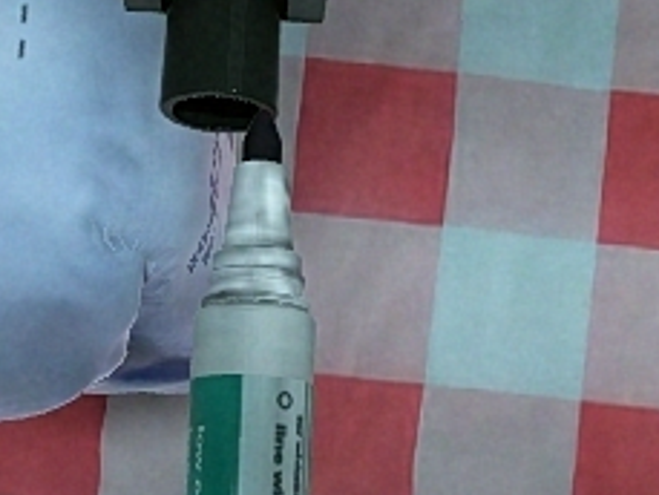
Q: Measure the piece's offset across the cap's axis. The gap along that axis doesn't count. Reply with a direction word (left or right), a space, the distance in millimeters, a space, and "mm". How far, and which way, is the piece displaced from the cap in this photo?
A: right 6 mm

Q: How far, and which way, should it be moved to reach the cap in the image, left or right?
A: 6 mm left

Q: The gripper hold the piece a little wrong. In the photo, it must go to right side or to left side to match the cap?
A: Left side

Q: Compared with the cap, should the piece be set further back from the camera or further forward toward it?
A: Further back
